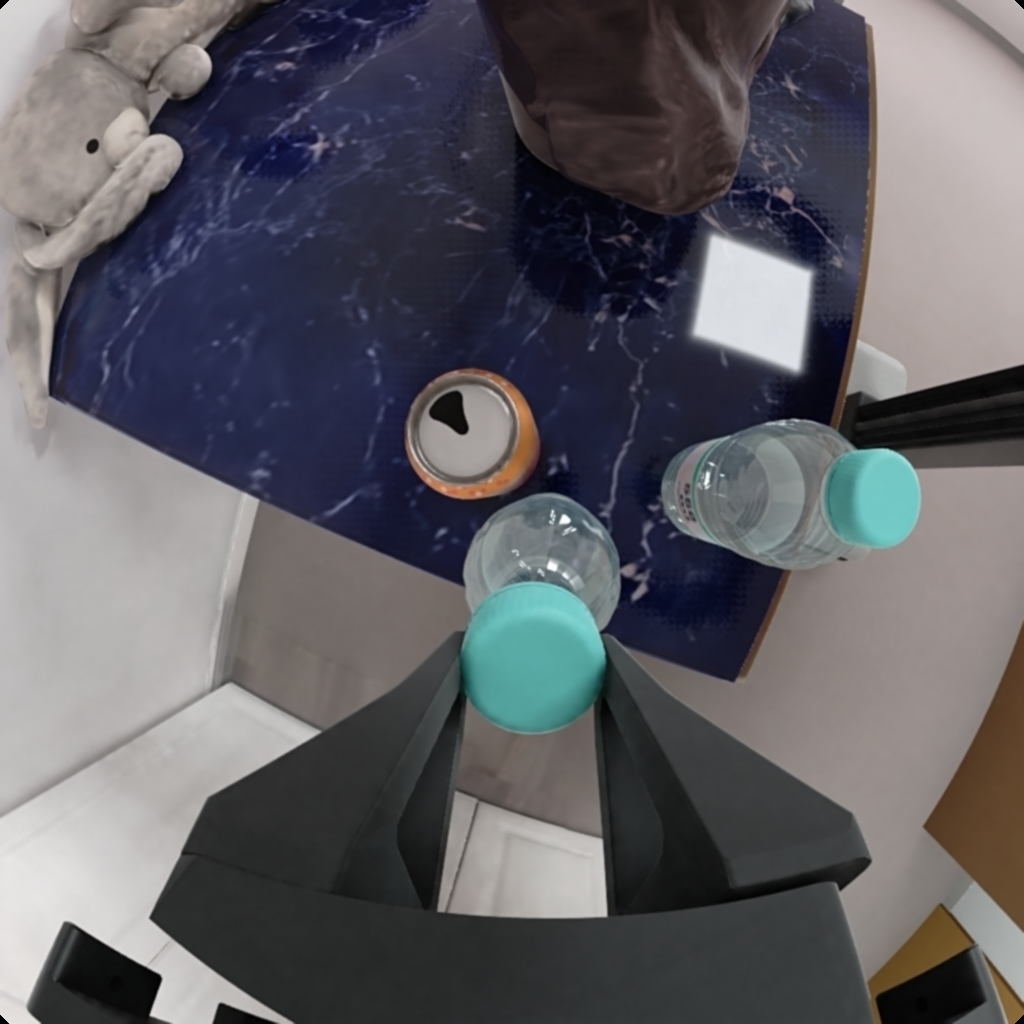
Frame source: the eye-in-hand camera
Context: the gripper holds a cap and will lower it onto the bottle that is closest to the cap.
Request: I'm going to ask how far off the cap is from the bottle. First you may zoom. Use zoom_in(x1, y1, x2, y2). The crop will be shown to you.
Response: zoom_in(430, 490, 650, 710)
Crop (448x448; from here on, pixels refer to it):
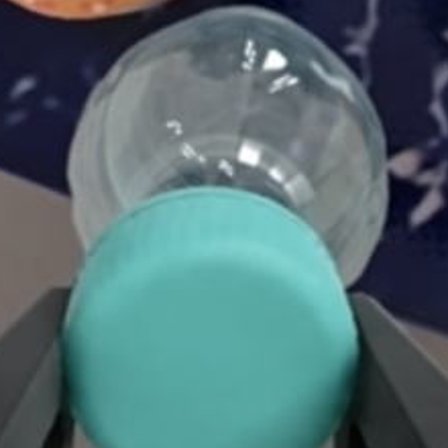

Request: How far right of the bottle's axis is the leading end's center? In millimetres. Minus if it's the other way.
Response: +0.2

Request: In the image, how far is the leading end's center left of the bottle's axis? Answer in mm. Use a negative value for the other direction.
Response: -0.2

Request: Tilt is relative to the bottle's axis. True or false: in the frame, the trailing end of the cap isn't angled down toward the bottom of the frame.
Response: False

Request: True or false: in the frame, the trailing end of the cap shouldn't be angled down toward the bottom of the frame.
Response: True

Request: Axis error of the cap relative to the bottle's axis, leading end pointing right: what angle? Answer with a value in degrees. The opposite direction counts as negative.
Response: -4

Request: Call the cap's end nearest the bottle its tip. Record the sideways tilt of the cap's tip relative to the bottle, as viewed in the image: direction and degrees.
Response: Left, 4°

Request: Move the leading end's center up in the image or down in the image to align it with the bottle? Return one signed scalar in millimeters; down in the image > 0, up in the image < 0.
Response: 0.0

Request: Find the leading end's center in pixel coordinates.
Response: [207, 316]

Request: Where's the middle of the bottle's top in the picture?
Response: [218, 240]

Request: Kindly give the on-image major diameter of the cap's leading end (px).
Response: 272 px

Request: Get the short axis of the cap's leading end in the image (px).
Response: 248 px

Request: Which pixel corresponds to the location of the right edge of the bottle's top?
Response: [325, 241]

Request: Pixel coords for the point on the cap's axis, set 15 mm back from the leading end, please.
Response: [209, 372]

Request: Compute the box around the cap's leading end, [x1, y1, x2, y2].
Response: [71, 186, 342, 435]

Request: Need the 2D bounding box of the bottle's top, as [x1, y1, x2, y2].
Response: [112, 135, 325, 340]

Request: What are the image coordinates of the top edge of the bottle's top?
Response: [219, 134]

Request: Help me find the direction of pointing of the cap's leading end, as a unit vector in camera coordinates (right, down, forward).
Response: [0.02, -0.12, 0.99]

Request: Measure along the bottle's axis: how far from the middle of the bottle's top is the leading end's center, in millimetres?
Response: Unclear when looking along the axis: probably 25 to 42 mm. A look from the side would help.

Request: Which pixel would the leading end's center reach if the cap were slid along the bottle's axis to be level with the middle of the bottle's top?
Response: [219, 240]

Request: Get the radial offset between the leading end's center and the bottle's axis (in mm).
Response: 0.2 mm
